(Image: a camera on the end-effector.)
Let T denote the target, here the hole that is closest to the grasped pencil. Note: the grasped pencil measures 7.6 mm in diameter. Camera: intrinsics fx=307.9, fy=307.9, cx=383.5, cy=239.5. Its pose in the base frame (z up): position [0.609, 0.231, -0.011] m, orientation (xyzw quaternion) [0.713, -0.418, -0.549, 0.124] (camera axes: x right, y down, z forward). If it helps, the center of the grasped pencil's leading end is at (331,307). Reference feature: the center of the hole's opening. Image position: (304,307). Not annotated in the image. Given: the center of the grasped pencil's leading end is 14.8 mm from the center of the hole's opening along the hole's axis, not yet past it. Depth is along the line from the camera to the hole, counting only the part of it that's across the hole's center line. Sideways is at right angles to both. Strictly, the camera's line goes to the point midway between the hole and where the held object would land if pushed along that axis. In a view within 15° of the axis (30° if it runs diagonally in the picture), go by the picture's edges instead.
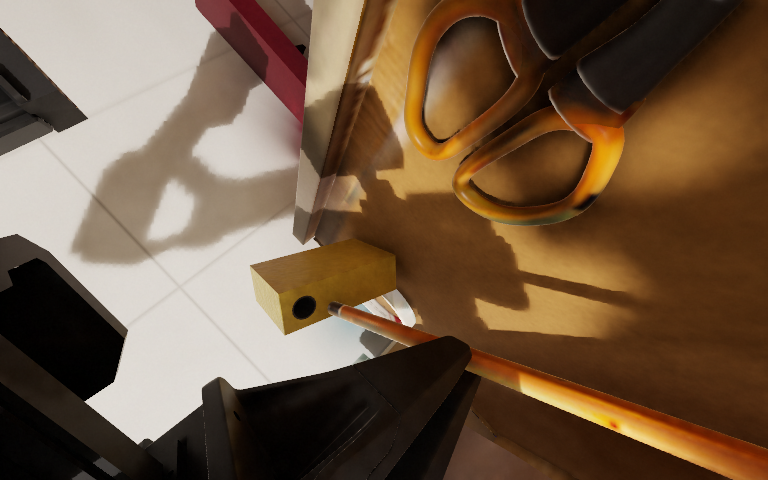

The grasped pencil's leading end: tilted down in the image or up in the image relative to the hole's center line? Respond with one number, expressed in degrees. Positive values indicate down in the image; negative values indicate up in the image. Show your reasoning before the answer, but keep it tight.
Leading end at (331,307)
50 mm back along its center line: (392,330)
If it were straight, that would be at (388,352)
The difference has a component of 19.4 px up in the image
At about 2.34 px/mm, that's 19.4 / 2.34 = 8.3 mm
Its back end leans asin(8.3 / 50) = 10° that way, so its leading end points down in the image
So: 10
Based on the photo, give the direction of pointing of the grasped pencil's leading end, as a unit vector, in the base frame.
[-0.68, 0.72, 0.15]
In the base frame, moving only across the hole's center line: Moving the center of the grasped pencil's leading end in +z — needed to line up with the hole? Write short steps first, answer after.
Move down in the image ≈ 9.9 mm, along [-0.10, -0.07, 0.99]
Move away from the camera ≈ -3.3 mm, along [-0.80, -0.58, -0.13]
z: 9.9 × 0.99 + -3.3 × -0.13 = 10.2 mm
So: Yes
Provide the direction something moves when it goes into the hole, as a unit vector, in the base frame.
[-0.59, 0.81, 0.00]
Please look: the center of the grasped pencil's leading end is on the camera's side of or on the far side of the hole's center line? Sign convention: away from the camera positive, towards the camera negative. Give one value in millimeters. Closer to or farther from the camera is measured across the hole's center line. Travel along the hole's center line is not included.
3.3
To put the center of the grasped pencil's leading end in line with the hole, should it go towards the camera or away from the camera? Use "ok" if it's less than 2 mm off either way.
Towards
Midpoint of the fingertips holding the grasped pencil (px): (463,350)
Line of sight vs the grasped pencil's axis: 35°
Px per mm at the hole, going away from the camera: 1.4
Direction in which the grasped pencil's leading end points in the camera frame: [-0.66, -0.04, 0.75]
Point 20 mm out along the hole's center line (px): (320,322)
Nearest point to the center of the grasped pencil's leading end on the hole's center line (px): (316,318)
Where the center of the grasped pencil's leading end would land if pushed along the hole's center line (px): (319,297)
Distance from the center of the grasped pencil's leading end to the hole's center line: 10.4 mm
